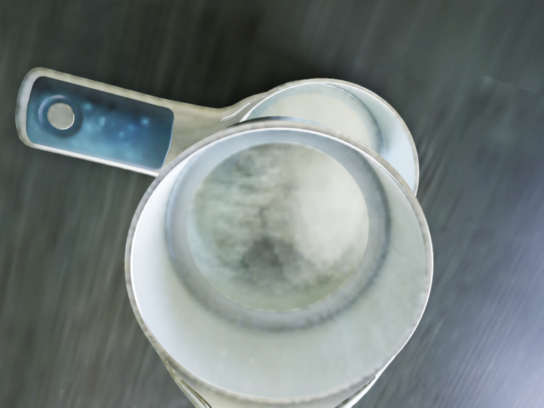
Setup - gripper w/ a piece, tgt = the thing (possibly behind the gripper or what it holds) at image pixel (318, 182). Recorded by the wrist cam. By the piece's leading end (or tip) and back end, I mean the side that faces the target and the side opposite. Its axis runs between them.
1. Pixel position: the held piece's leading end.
(277, 229)
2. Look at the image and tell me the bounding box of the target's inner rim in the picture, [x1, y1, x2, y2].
[220, 83, 414, 270]
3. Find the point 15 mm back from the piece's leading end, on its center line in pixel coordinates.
(278, 253)
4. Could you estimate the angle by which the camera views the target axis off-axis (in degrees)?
18.9
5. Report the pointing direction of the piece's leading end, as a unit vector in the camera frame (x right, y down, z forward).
[0.00, -0.30, 0.95]
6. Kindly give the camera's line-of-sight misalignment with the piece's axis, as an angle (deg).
20.0
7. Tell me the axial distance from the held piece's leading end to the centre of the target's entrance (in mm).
68
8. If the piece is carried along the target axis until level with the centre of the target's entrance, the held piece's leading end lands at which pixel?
(265, 156)
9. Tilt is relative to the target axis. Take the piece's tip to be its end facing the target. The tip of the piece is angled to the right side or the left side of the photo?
It is angled to the right side.
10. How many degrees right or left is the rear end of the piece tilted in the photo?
2.2° left.
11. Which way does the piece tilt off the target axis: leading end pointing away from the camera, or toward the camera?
away
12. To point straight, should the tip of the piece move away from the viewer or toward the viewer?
toward
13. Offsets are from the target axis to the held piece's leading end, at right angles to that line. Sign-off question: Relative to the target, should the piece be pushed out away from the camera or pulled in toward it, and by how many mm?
Out away from the camera, 15 mm
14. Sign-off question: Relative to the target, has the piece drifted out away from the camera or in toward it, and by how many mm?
In toward the camera, 15 mm
